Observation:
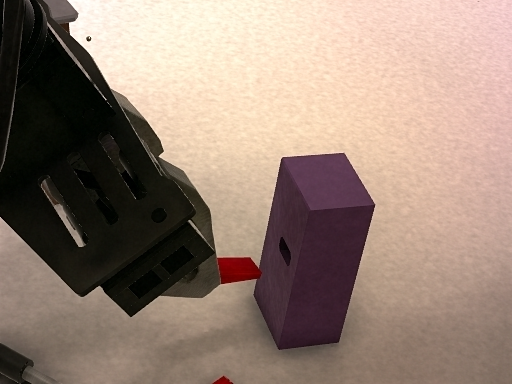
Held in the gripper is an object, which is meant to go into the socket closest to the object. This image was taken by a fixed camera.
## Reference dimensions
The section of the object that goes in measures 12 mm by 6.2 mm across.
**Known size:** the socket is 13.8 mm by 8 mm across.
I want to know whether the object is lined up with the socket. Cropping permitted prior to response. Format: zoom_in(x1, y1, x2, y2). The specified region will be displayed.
zoom_in(200, 200, 330, 330)
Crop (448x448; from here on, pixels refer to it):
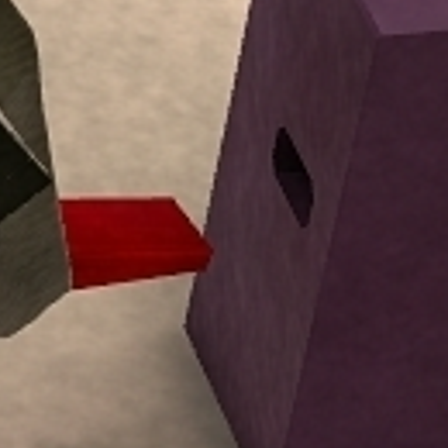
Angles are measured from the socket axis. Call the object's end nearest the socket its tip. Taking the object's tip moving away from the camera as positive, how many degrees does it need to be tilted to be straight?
-16°
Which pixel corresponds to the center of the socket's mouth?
(292, 177)
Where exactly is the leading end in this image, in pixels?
(193, 234)
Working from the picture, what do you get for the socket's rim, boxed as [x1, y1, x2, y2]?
[272, 126, 313, 228]
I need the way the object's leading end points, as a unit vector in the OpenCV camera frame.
[0.82, -0.03, 0.58]
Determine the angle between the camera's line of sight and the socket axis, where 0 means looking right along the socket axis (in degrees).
69°
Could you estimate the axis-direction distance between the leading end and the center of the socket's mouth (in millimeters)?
12.4 mm
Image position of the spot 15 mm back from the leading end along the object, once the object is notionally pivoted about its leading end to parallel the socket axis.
(80, 245)
